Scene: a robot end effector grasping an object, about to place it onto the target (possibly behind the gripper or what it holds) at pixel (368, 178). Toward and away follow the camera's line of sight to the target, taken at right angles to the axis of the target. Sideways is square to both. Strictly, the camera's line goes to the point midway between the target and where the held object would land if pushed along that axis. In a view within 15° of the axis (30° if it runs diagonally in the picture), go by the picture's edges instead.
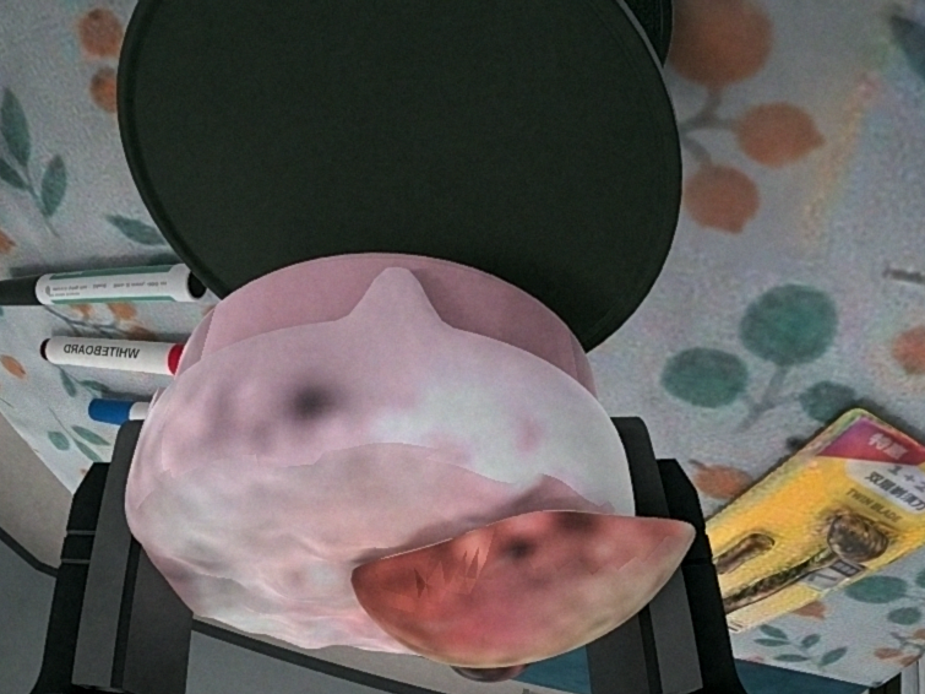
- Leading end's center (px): (385, 406)
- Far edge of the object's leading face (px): (329, 496)
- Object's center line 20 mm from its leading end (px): (379, 527)
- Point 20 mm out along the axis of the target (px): (310, 261)
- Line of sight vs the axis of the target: 37°
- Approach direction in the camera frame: [0.34, -0.79, 0.51]
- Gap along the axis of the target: 17.4 mm
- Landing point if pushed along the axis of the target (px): (419, 330)
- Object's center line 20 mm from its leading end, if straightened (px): (336, 518)
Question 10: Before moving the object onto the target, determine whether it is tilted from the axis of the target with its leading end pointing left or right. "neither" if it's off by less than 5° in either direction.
Left
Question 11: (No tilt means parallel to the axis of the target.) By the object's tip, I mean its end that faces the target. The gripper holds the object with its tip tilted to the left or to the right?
The tip is tilted to the left.
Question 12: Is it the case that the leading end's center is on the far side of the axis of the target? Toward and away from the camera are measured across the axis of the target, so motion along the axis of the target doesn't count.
Yes
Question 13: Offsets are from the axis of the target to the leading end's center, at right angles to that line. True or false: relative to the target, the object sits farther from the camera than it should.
True
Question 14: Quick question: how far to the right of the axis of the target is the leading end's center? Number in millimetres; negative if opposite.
+17.8
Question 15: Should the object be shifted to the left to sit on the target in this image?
Yes
